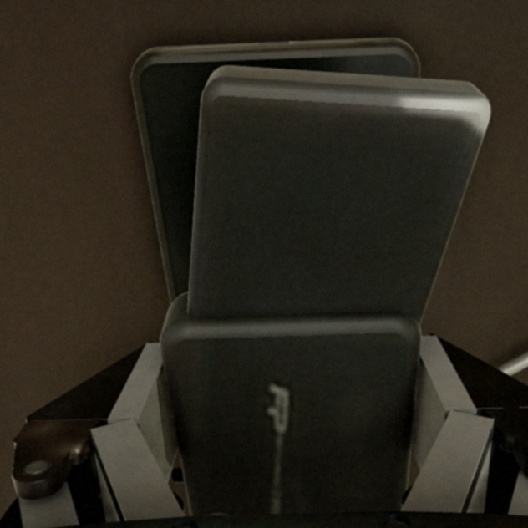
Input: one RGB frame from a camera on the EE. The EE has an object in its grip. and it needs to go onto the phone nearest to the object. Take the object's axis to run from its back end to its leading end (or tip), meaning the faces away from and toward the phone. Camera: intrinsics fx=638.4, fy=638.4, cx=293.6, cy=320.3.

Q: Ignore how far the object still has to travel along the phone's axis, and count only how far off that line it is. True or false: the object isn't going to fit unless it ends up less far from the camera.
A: False

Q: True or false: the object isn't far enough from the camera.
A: True

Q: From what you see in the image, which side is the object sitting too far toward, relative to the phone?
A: The right

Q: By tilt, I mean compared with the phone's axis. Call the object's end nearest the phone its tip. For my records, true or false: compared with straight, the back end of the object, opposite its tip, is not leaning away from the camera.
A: True

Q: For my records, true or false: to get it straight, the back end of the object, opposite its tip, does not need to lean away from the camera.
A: False

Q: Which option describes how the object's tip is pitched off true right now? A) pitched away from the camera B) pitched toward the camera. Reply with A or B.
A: A
